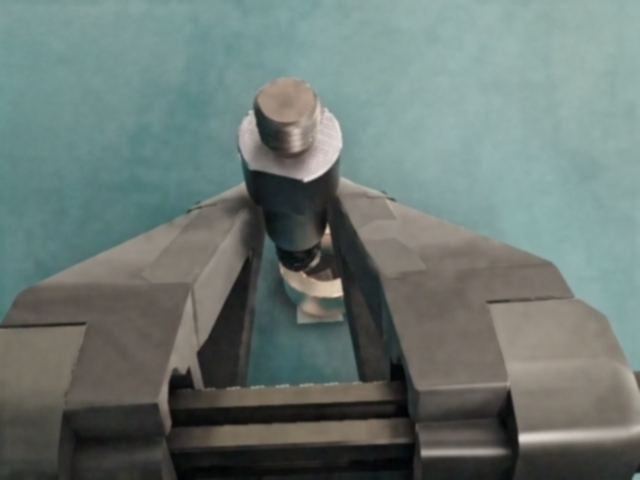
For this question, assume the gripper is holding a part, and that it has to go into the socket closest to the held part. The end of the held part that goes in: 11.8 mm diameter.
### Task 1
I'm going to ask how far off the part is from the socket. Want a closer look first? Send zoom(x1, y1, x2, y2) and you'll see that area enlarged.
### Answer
zoom(180, 130, 420, 370)
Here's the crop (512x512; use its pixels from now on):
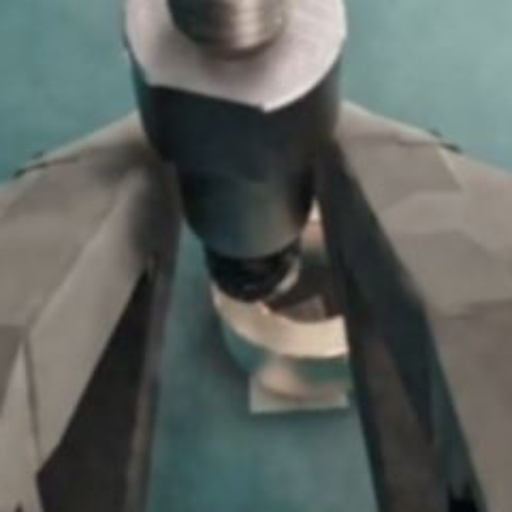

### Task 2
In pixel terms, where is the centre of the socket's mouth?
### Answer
[311, 271]

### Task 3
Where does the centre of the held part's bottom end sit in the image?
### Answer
[254, 265]

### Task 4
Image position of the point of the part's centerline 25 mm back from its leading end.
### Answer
[246, 172]

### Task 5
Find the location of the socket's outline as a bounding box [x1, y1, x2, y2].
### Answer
[250, 221, 371, 322]

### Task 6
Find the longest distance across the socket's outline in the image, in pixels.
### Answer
122

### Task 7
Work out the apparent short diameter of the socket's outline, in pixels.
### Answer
101

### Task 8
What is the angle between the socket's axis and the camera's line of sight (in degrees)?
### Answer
34

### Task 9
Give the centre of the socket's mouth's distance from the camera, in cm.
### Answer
17.9 cm

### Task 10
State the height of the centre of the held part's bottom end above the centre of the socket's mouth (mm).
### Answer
3

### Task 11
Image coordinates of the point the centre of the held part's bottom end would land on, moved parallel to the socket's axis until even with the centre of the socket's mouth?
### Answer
[257, 280]

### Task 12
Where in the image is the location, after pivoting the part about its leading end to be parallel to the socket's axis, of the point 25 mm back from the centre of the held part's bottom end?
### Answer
[231, 138]

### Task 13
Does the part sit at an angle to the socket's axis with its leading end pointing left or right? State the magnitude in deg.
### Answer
3 deg left

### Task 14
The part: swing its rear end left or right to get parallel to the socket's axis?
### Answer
Left

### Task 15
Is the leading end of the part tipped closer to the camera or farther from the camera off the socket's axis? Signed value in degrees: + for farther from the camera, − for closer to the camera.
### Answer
11

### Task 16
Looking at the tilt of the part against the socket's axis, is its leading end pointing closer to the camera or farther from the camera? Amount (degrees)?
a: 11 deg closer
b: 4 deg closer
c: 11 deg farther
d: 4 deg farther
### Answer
c

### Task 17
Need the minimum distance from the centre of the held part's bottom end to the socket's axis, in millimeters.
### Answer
7
